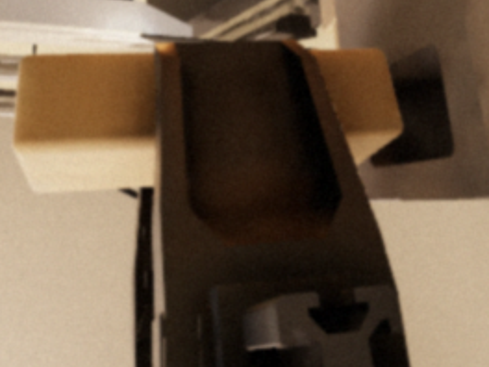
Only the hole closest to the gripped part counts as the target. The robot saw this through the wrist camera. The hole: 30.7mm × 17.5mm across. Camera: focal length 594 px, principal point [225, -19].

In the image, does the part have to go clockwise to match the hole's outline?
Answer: Yes.
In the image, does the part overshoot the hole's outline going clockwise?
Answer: No.
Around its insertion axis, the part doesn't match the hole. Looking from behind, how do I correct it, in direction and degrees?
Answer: Clockwise by 11°
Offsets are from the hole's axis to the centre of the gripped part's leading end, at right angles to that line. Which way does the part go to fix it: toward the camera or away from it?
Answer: Toward the camera, 8.6 mm.
